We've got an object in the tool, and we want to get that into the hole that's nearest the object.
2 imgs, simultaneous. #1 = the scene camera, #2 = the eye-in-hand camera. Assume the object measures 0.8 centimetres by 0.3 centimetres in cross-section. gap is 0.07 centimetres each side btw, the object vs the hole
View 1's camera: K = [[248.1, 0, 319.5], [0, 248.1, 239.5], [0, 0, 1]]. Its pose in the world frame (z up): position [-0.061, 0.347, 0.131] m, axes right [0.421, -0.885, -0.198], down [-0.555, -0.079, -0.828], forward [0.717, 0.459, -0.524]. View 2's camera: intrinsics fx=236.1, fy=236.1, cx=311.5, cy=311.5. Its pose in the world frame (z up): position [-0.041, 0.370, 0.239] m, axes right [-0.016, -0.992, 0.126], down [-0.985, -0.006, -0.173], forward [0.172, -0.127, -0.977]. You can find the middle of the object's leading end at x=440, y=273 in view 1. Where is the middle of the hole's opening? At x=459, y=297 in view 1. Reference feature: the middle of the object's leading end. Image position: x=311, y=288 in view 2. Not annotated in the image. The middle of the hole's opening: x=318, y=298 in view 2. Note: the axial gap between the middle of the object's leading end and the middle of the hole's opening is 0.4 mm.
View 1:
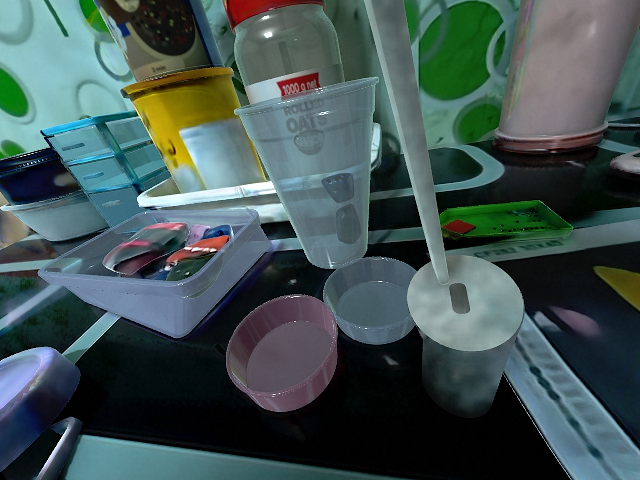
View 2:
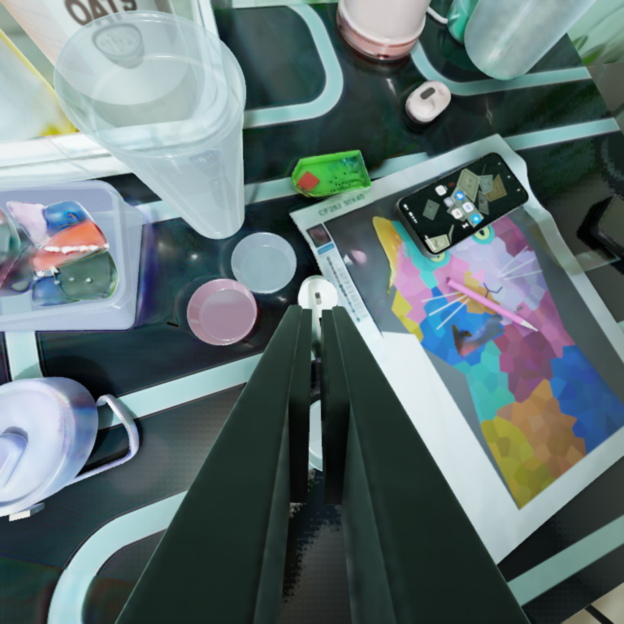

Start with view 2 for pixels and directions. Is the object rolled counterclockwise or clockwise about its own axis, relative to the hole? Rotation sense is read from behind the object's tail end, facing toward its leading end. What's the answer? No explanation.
Counterclockwise

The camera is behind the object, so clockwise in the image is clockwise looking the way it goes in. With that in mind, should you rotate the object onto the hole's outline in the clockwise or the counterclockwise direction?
Rotate it in the clockwise direction.

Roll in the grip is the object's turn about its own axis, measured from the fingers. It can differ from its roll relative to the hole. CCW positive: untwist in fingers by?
-22°

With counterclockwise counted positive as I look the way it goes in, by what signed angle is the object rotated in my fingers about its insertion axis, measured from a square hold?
22°

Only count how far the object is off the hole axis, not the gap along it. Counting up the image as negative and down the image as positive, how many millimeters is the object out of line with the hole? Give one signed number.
-7.4 mm

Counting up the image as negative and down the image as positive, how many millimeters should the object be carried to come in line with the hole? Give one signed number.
+7.4 mm

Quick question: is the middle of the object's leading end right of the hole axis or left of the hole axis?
Left

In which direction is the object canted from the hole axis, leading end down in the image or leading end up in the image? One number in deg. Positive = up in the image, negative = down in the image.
+3

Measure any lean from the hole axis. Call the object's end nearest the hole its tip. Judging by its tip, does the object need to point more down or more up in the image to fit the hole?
down
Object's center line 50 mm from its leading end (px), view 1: x=414, y=148
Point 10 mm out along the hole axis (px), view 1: x=457, y=282
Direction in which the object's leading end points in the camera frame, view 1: [0.45, 0.52, 0.73]
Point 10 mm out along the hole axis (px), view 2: x=318, y=300
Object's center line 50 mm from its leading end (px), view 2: x=312, y=304
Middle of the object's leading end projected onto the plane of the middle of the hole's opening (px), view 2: x=311, y=288
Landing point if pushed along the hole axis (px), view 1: x=441, y=274
